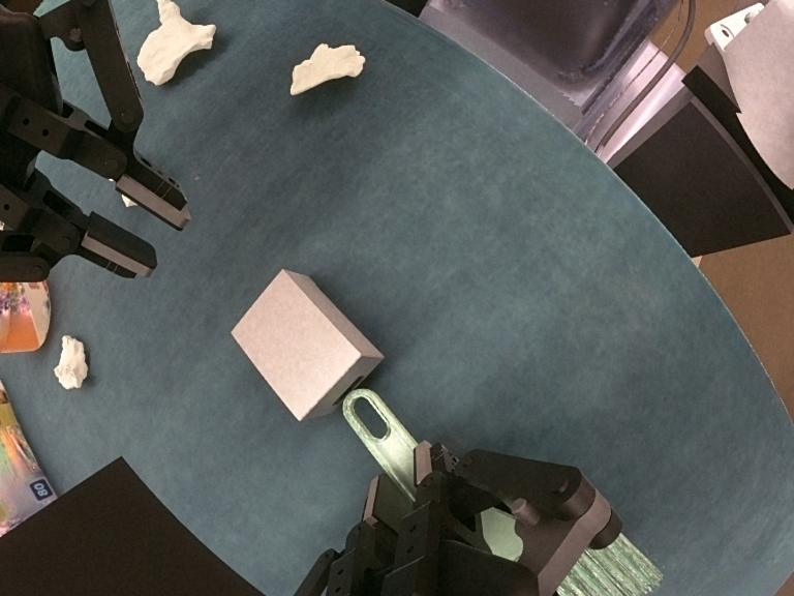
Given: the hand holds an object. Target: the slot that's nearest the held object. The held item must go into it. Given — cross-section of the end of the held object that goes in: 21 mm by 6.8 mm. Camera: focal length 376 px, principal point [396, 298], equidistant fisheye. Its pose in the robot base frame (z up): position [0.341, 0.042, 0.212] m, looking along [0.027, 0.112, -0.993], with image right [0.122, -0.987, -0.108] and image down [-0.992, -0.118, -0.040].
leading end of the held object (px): [351, 393]
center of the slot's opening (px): [347, 390]
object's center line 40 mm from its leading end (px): [398, 453]
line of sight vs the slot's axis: 77°
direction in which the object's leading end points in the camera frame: [-0.62, -0.71, 0.34]
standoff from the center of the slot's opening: 1.4 mm
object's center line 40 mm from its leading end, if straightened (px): [403, 448]
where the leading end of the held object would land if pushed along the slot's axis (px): [349, 391]
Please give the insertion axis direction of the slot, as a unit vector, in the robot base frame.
[0.57, 0.79, -0.20]
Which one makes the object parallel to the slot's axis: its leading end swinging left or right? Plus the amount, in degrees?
left, 6°
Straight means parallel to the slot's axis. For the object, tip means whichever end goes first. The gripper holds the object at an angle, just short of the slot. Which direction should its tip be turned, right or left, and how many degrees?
Left, 6 degrees
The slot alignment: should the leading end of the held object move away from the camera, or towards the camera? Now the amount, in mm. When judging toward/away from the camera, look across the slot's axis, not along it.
Unclear from this view: probably between 12.0 mm towards and 1.0 mm towards. A closer look or another angle would help.
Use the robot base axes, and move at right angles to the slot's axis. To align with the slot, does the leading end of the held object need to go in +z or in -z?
+z
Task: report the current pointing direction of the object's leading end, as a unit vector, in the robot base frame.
[0.64, 0.73, -0.25]
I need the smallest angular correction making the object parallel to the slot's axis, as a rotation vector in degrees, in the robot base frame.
[3, -1, 5]
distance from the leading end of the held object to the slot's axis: 2.9 mm
